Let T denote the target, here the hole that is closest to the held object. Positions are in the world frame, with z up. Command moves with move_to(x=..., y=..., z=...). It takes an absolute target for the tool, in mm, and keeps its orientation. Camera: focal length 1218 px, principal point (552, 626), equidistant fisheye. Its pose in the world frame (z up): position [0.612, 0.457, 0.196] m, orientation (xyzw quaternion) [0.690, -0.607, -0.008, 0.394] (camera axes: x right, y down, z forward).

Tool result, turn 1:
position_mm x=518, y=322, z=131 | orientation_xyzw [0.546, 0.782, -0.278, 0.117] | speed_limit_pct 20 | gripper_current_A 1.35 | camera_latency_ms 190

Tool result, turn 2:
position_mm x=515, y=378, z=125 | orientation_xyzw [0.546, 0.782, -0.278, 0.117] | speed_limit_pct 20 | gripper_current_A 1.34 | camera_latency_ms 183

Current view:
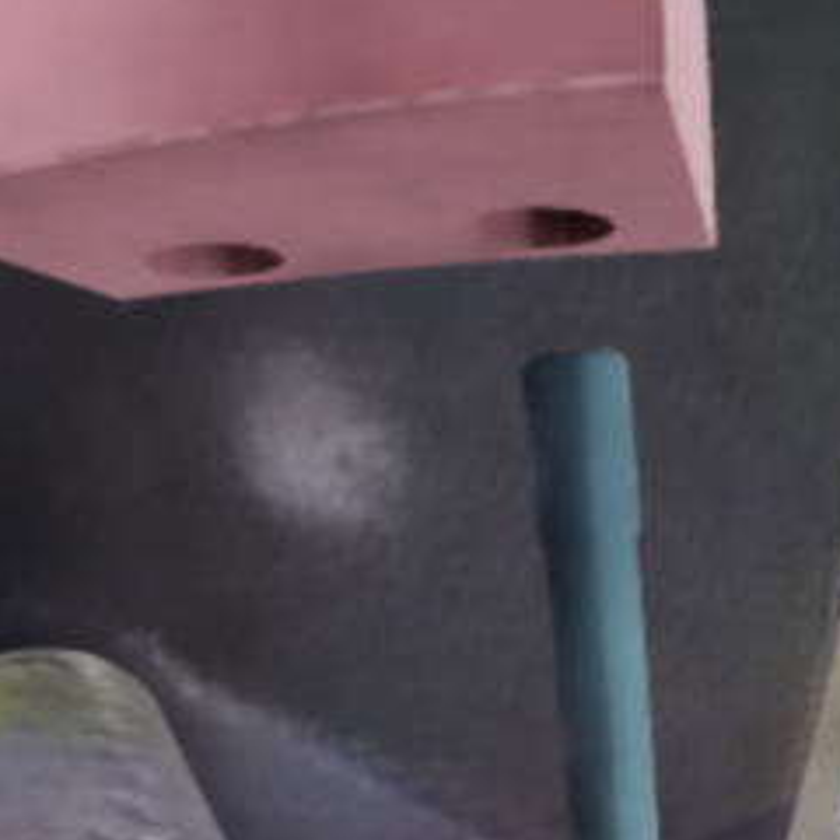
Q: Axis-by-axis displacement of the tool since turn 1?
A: x=-3, y=56, z=-6

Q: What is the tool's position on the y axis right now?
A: 378 mm

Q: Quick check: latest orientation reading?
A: [0.546, 0.782, -0.278, 0.117]
